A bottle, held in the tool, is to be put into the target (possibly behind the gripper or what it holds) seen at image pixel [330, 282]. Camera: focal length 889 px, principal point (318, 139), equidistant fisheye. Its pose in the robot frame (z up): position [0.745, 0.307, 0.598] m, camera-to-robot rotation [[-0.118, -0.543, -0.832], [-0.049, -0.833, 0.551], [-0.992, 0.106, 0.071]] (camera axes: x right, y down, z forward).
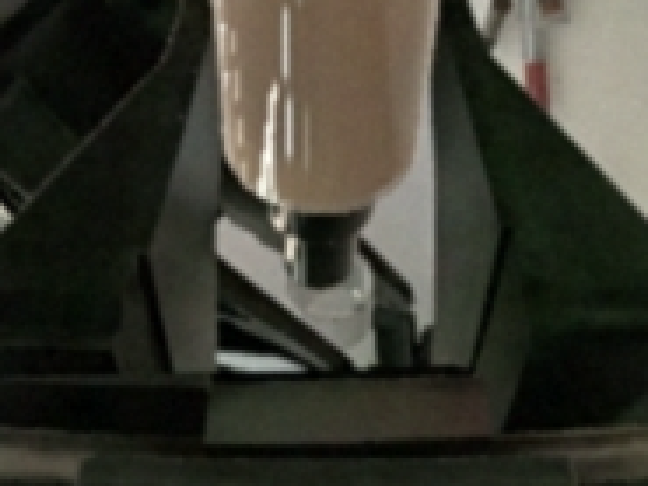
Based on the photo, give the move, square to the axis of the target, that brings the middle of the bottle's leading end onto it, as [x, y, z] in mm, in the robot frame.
[-0.1, 10.2, -1.1]

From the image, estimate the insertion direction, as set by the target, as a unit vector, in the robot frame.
[-1.00, 0.00, 0.05]

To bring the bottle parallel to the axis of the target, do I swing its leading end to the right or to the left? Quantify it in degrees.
right, 6°

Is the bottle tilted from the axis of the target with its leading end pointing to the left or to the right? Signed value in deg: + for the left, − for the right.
6

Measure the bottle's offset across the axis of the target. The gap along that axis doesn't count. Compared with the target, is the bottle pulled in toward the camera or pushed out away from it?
Pulled in

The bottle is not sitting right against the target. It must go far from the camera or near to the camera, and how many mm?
Far from the camera, by 10.1 mm.

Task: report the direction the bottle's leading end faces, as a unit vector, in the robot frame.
[-0.97, -0.20, 0.14]

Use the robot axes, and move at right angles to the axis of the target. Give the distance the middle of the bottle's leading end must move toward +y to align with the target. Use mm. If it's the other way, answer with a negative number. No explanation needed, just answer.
10.2

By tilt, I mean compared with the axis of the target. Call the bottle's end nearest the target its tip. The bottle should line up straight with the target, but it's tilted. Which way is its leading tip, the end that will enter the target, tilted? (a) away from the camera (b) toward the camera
b

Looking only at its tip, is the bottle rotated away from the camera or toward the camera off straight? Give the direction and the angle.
Toward the camera, 11°

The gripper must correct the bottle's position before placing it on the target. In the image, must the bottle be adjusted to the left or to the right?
To the right

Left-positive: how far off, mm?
2.0 mm

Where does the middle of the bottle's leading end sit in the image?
(319, 263)

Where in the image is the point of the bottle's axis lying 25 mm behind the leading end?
(320, 188)

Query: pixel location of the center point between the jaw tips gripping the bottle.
(326, 47)

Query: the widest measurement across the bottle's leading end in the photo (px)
72 px

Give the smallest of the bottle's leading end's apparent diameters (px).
57 px

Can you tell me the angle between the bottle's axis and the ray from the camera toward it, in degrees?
37°

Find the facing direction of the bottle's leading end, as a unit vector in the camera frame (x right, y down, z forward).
[-0.01, 0.71, 0.70]

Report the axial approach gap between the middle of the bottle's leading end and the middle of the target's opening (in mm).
33.8 mm

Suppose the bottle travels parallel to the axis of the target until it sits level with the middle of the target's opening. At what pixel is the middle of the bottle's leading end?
(328, 319)
